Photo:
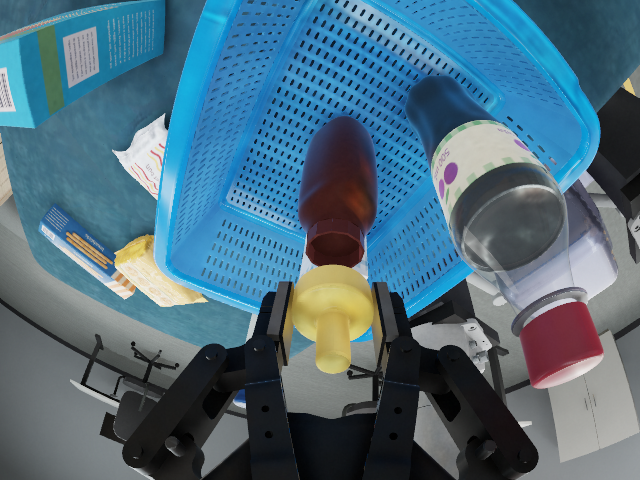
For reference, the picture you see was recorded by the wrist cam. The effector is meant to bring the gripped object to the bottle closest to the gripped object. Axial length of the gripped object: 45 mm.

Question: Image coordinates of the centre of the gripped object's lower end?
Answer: (332, 296)
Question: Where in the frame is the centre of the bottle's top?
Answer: (334, 252)
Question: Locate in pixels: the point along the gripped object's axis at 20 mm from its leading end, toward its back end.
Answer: (332, 323)
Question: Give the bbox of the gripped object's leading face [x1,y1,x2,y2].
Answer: [293, 264, 371, 323]
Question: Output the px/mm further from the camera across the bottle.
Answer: 1.2
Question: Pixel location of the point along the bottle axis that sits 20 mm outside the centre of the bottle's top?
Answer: (332, 279)
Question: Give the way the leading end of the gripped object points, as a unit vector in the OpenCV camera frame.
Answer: [0.02, -0.49, 0.87]
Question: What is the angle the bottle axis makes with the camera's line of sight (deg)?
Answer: 48
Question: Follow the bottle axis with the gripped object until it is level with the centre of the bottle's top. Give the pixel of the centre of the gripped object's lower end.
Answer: (335, 254)
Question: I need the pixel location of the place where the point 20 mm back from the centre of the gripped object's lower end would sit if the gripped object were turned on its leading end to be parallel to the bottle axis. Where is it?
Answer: (330, 330)
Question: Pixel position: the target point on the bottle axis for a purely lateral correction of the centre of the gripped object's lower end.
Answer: (332, 294)
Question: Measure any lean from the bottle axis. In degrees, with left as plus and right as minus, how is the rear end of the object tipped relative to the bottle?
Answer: -3°
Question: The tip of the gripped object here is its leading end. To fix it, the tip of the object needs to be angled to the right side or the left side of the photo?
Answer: It needs to be angled to the right side.
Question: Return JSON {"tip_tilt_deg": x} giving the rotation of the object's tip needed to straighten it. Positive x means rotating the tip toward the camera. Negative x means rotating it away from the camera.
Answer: {"tip_tilt_deg": 16}
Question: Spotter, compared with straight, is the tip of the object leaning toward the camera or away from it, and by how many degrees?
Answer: Away from the camera, 16°
